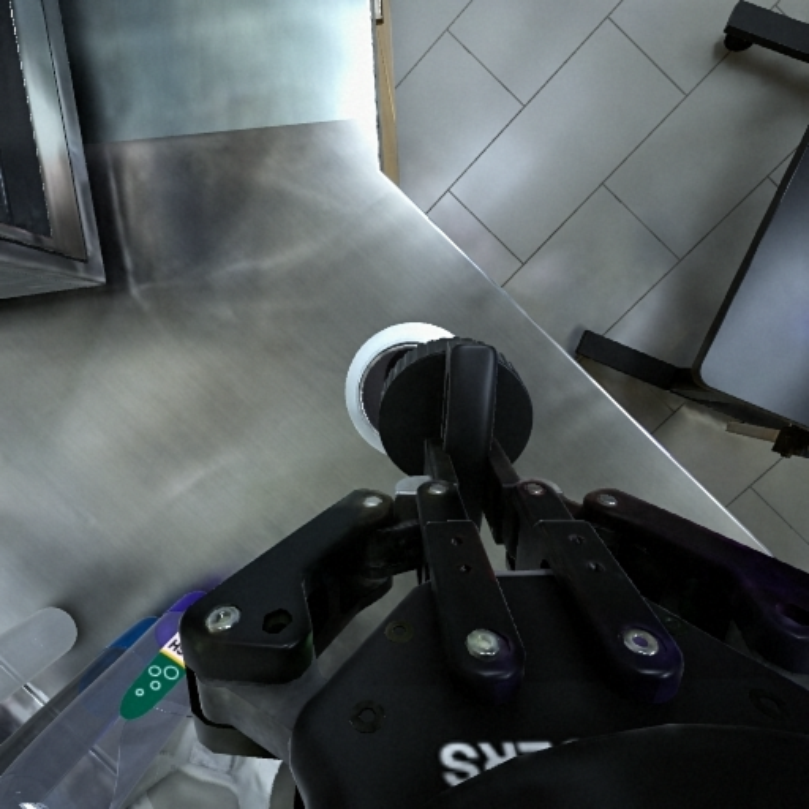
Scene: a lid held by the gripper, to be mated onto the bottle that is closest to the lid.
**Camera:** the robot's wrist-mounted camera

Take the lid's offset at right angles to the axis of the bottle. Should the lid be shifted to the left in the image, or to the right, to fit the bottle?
It should be shifted to the left.
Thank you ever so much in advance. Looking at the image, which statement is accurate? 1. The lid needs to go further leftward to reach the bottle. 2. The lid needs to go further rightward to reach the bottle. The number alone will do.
1
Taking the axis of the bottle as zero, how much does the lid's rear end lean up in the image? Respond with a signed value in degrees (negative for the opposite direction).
-18
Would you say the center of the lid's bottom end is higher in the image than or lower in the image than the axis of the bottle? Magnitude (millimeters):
1.1 mm lower
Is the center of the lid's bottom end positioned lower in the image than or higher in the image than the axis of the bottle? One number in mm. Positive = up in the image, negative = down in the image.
-1.1
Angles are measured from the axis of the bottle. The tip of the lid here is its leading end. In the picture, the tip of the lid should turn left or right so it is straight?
right
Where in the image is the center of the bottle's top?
(409, 396)
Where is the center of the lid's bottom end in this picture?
(451, 405)
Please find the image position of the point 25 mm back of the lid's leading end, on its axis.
(456, 429)
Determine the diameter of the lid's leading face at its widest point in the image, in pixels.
144
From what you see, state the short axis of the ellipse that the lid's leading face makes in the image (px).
130
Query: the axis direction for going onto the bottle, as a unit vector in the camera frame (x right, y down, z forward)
[0.07, -0.09, 0.99]
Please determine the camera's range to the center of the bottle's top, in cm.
25.9 cm
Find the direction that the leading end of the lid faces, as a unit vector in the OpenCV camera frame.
[0.02, -0.40, 0.91]
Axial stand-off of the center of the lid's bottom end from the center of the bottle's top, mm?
Can't tell exactly from nearly end-on: roughly 33 to 60 mm. A look from the side would settle it.
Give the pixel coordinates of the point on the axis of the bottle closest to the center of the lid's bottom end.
(404, 403)
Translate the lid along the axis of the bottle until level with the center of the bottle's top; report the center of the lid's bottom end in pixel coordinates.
(449, 398)
